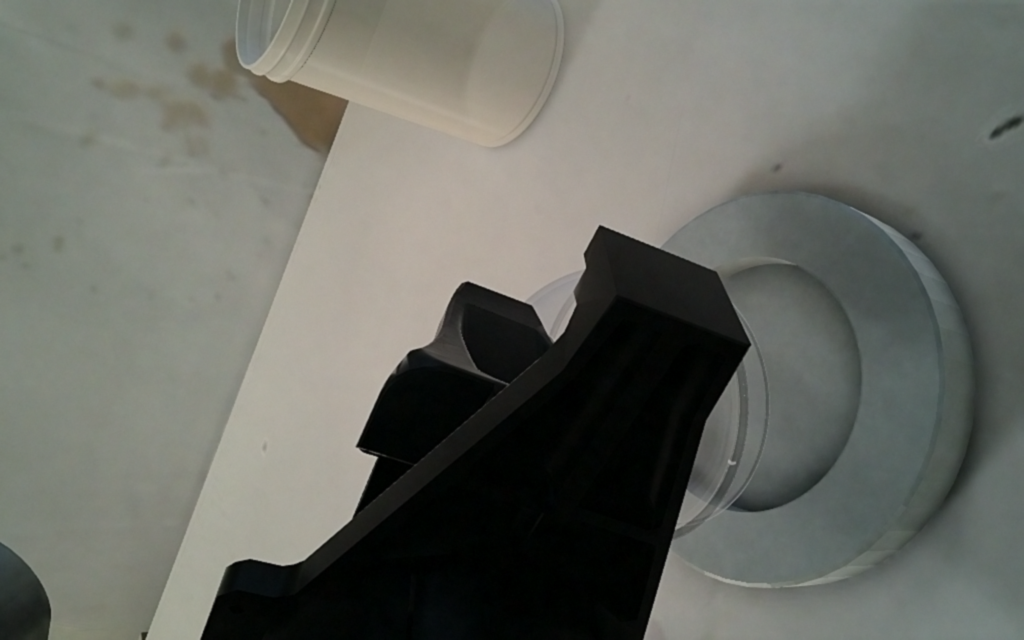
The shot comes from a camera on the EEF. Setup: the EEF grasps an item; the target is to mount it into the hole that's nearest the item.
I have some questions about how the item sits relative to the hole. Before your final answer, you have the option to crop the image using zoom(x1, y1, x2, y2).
zoom(424, 40, 1024, 640)
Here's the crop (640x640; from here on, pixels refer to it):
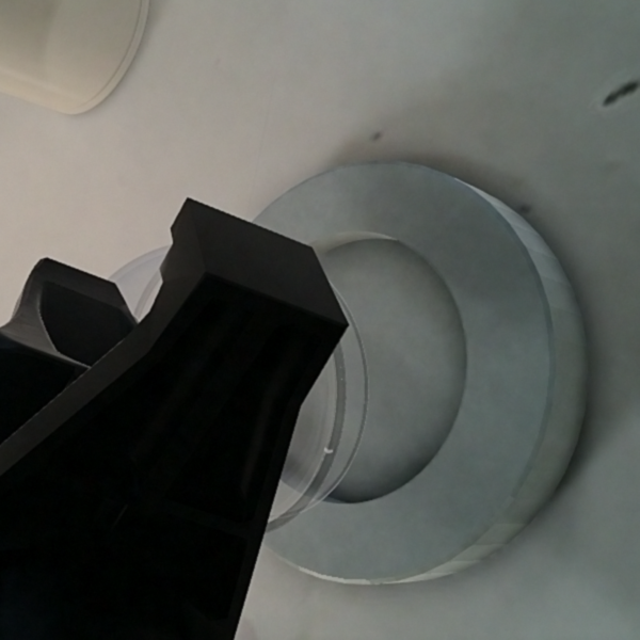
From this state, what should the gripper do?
Swing the item's tail end 6.5° up in the image, pivoting on its leading end. Move the item 9.7 mm up in the image and 7.1 mm toward the camera. Then slide it straight in.
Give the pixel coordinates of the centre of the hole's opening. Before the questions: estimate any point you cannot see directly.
[336, 364]
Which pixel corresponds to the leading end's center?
[254, 382]
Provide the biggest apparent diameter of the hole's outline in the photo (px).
274 px
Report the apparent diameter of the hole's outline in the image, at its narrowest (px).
229 px
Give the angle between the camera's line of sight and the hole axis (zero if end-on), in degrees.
37.0°
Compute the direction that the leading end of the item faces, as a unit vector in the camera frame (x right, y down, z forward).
[0.80, 0.05, 0.60]
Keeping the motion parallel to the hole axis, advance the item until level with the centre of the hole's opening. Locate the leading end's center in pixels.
[313, 391]
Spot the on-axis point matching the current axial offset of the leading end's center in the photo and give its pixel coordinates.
[277, 353]
